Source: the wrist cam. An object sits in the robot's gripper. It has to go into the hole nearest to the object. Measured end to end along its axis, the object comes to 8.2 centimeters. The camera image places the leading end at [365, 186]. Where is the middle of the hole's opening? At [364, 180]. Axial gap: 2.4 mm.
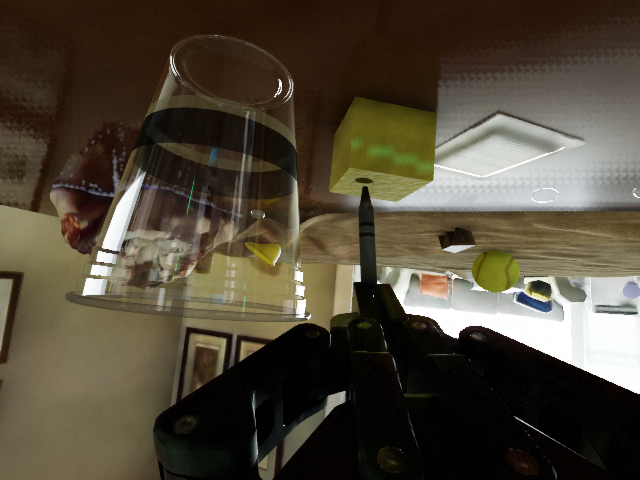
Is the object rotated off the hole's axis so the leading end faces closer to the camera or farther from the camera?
Farther
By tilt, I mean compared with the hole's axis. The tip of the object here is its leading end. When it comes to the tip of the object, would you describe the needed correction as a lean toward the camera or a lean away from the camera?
Toward
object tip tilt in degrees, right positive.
-6
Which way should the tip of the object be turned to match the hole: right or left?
Right
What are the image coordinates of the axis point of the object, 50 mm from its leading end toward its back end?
[368, 277]
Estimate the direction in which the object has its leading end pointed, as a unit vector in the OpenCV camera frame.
[0.00, -0.95, 0.30]
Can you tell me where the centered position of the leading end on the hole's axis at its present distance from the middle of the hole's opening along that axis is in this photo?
[363, 185]
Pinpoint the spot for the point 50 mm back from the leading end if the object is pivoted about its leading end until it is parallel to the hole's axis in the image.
[357, 279]
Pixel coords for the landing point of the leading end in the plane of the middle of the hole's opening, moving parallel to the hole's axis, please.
[365, 181]
